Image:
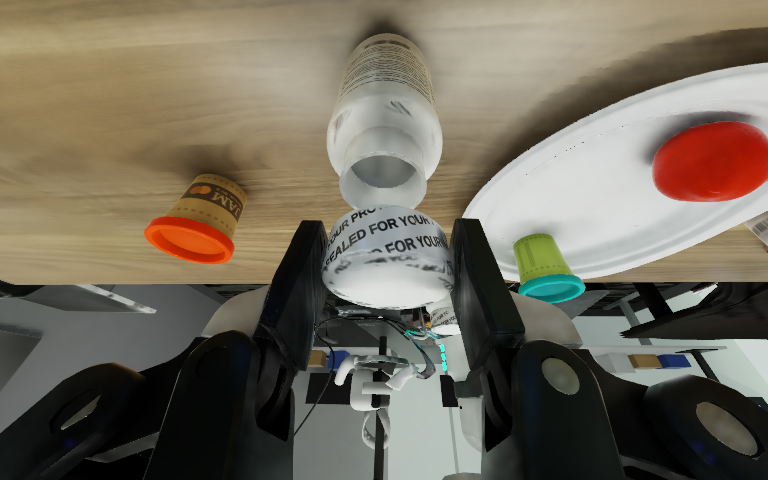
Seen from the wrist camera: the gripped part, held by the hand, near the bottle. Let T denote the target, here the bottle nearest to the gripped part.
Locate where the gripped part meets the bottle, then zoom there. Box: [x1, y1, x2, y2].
[270, 140, 510, 380]
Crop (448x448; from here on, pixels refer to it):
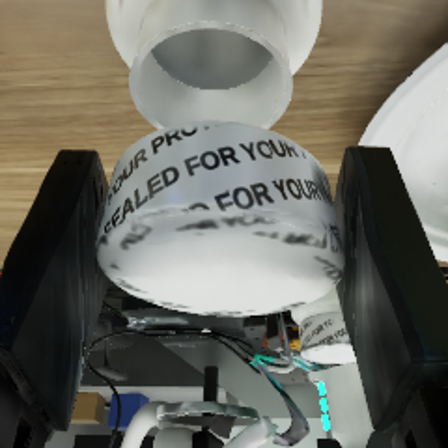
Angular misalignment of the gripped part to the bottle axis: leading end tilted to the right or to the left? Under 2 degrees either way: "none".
none
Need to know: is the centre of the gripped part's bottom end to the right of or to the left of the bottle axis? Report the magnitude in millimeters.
2 mm right
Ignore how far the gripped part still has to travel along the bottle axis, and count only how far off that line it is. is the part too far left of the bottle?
no
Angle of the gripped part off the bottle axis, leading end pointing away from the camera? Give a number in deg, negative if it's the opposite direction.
1
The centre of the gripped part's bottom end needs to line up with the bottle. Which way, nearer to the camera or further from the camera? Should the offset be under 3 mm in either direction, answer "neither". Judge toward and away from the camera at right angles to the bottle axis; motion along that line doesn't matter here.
nearer
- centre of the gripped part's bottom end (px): [220, 190]
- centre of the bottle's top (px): [210, 93]
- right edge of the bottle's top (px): [292, 94]
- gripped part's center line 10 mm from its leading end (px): [218, 239]
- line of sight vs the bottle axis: 44 degrees
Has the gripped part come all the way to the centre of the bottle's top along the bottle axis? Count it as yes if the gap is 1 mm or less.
no
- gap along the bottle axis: 17 mm
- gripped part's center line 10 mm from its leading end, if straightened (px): [219, 239]
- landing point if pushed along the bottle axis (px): [221, 118]
